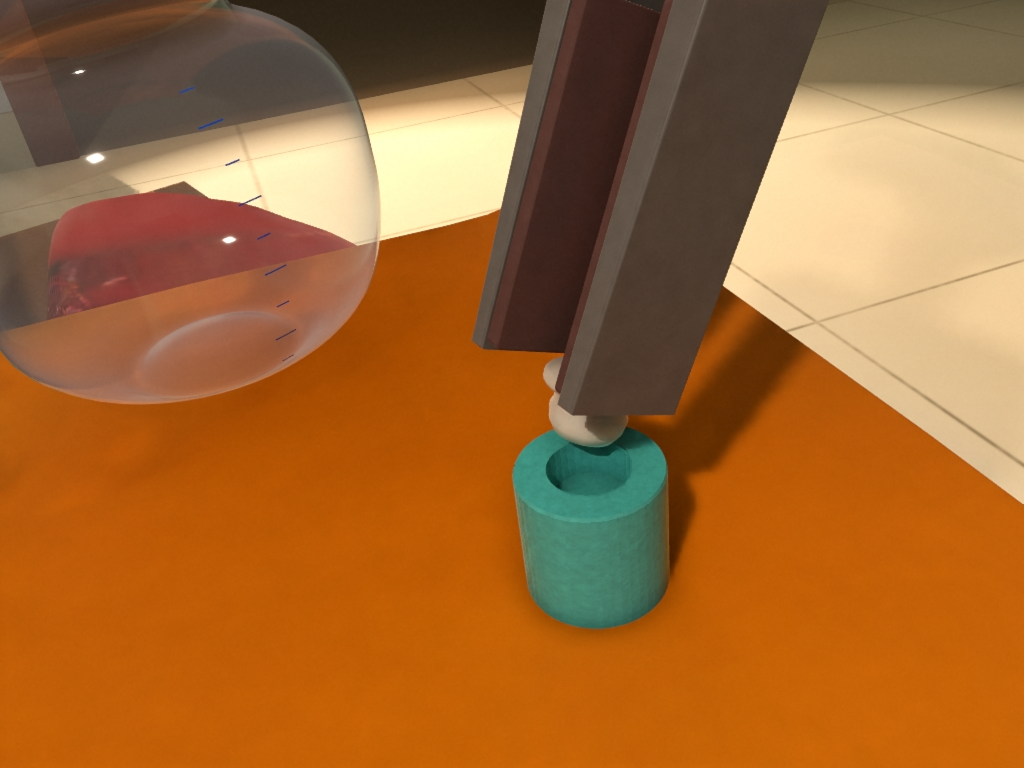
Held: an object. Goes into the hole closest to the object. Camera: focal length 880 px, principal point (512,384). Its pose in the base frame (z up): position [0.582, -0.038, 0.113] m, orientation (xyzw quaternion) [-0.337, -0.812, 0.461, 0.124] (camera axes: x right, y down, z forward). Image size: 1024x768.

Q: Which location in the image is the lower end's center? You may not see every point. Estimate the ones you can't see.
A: (583,433)
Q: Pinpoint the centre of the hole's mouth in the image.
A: (589,466)
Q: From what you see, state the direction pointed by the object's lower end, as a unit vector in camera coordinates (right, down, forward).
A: [-0.19, 0.91, 0.36]
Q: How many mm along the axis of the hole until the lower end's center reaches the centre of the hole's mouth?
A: 2.4 mm
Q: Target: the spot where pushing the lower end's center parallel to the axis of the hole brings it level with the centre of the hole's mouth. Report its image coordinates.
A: (584,444)
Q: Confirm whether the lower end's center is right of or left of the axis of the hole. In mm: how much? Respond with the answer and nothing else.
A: Left, 0.5 mm
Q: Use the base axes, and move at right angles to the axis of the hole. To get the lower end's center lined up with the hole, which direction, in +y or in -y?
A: +y
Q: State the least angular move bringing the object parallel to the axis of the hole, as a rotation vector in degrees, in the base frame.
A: [3, 21, 0]
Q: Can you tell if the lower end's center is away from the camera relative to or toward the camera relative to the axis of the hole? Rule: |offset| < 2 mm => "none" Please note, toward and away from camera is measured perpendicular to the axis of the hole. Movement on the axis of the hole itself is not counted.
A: Away
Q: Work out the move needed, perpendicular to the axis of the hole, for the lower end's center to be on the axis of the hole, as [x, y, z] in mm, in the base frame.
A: [3.7, 4.7, 0.0]
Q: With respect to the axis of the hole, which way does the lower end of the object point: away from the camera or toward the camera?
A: Toward
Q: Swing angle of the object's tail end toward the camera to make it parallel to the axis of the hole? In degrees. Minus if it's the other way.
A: 12.5
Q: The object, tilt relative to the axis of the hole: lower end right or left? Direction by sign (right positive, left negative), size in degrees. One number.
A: -17.1
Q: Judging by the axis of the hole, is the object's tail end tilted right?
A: Yes
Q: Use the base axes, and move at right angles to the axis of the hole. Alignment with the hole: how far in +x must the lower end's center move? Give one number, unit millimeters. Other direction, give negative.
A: 3.7
